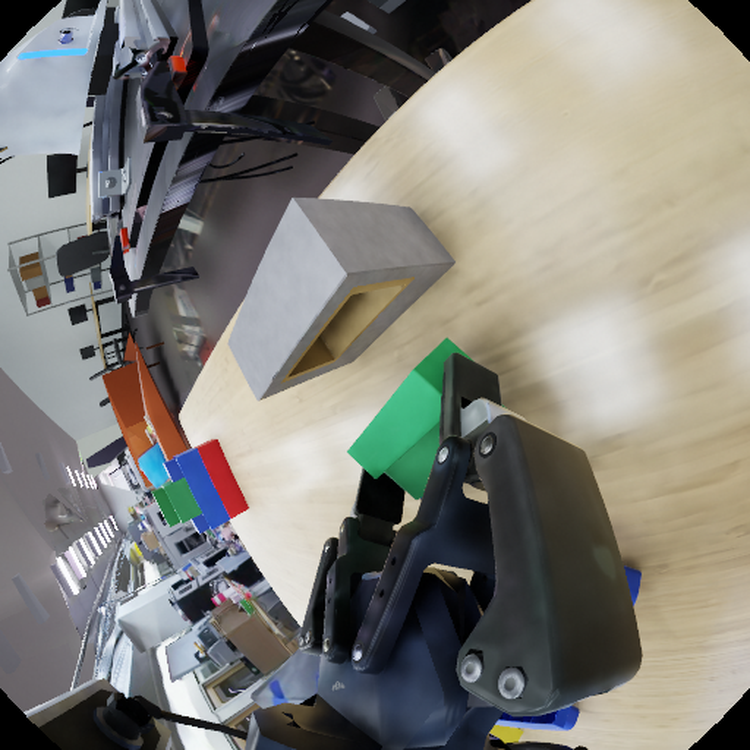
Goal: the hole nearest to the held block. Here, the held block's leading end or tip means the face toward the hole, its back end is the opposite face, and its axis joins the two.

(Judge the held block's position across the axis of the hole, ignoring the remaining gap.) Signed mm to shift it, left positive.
3.5 mm
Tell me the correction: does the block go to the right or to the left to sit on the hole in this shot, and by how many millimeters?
To the left, 3.5 millimeters
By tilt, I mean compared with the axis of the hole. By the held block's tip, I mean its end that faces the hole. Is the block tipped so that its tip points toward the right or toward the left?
Its tip points toward the left.
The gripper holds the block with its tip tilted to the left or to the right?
The tip is tilted to the left.
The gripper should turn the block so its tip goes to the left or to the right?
So the tip goes to the right.
